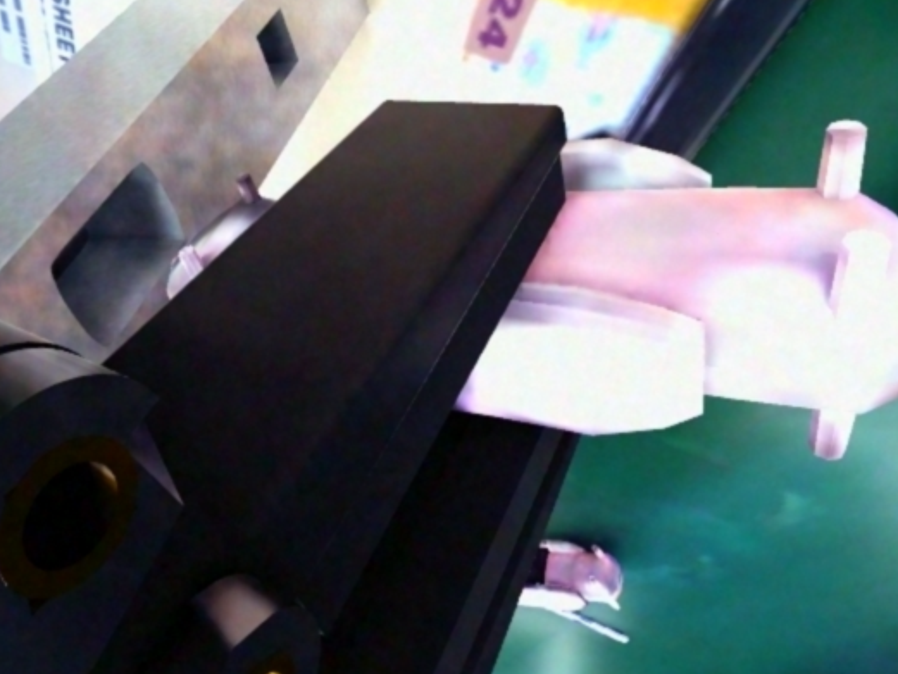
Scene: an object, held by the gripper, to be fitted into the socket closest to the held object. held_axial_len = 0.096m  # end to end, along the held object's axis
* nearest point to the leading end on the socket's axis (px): (193, 254)
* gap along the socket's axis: 16 mm
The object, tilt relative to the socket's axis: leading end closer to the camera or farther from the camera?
farther
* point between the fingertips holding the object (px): (490, 266)
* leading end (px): (188, 256)
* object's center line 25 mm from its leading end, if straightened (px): (318, 260)
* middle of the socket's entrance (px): (125, 252)
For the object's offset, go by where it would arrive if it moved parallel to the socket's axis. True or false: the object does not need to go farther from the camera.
False
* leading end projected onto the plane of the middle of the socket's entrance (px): (119, 254)
